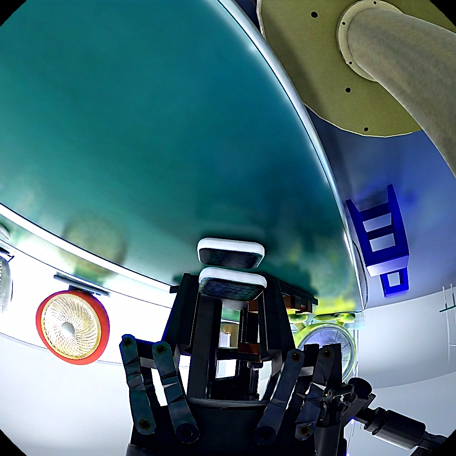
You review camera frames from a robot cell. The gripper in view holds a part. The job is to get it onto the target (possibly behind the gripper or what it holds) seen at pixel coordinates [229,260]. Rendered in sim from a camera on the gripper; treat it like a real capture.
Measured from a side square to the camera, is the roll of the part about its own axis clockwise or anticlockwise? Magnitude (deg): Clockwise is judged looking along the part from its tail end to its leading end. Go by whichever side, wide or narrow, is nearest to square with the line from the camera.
clockwise, 13°
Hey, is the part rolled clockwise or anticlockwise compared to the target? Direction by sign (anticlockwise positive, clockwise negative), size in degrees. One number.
-9
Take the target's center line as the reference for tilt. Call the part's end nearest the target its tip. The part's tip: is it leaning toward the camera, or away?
away
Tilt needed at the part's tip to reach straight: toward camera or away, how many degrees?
Toward, 11°
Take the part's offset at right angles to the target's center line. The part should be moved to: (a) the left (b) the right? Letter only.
a
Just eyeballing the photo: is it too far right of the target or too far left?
It's too far right.
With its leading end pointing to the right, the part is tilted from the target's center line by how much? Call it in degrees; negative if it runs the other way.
-1
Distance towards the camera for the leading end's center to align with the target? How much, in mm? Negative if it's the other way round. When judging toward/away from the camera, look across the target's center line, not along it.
7
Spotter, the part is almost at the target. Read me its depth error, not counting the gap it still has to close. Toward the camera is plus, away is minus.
-7 mm
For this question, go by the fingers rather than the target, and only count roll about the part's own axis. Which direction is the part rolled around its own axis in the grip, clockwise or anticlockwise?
clockwise
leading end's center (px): (230, 278)
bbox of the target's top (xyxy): [197, 248, 263, 269]
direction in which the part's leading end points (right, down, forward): [0.06, -0.76, 0.64]
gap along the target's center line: 12 mm
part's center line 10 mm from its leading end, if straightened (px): (229, 291)
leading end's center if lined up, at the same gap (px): (228, 275)
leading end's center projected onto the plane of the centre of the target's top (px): (231, 263)
